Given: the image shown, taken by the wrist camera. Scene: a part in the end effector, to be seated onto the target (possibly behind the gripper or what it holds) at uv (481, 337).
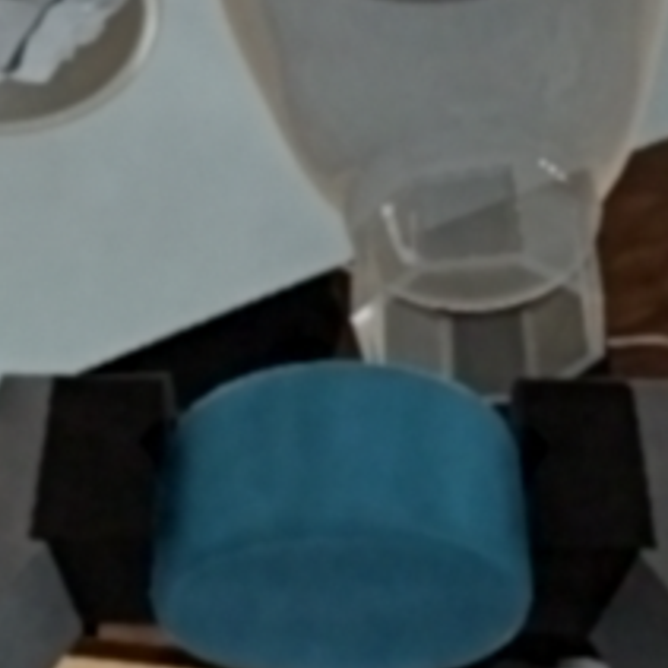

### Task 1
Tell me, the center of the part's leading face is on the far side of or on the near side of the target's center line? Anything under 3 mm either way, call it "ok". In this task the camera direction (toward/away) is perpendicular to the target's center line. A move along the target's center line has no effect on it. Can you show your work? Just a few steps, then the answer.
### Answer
Leading end at [340, 462], target at [481, 337]
Gap along the axis ≈ 16.4 mm
Pushed straight on, it lands at [343, 312]
Its miss has a component of 27.8 px to the near side
Scale that way ≈ 6.29 px/mm
Offset = 27.8 / 6.29 = 4.4 mm
Answer: Near side
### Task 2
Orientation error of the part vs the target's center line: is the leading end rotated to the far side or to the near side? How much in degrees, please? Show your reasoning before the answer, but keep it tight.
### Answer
If it were straight, the part would be seen about 60° from end-on
It's seen about 58° from end-on
Its back end leans 60 - 58 = 2° to the near side, so its leading end points to the far side
Answer: 2° to the far side
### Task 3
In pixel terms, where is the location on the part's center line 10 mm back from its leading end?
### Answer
[341, 565]
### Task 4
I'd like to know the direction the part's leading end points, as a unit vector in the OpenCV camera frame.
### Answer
[0.08, -0.85, 0.53]
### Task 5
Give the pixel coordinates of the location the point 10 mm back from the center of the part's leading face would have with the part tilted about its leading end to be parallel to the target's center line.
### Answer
[337, 567]
